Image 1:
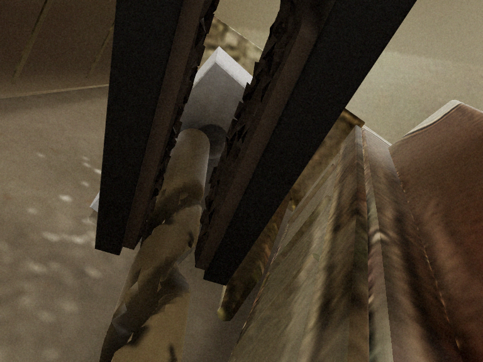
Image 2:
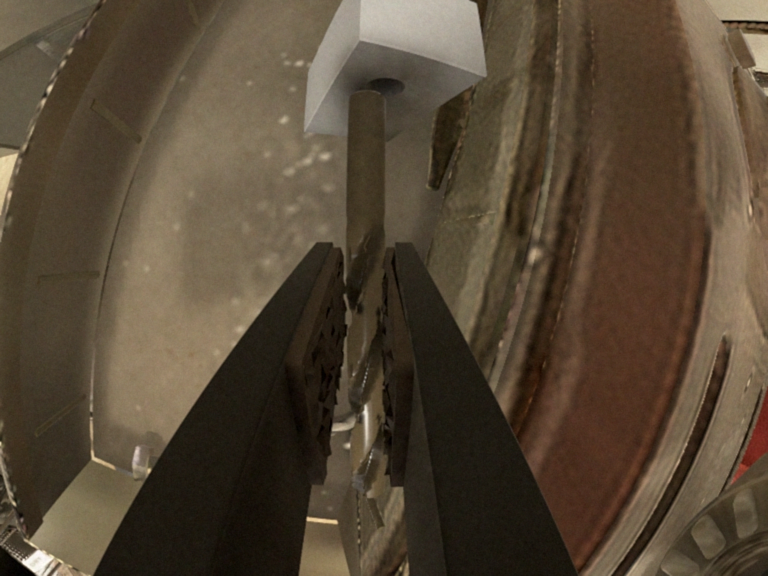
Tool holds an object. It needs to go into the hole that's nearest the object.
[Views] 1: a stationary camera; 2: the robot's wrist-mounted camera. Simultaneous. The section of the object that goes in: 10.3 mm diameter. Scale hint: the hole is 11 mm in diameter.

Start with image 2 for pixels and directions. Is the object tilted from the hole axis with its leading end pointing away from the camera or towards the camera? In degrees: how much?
Away, 1 degree
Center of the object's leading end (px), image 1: [192, 144]
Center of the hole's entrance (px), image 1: [211, 141]
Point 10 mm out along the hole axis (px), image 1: [209, 153]
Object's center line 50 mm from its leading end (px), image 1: [173, 224]
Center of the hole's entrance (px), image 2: [385, 87]
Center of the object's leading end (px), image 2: [366, 97]
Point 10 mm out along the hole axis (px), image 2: [385, 118]
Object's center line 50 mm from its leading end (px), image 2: [365, 274]
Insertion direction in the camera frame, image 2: [0.00, -1.00, -0.09]
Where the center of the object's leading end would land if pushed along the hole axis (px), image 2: [367, 90]
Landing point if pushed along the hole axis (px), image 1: [193, 141]
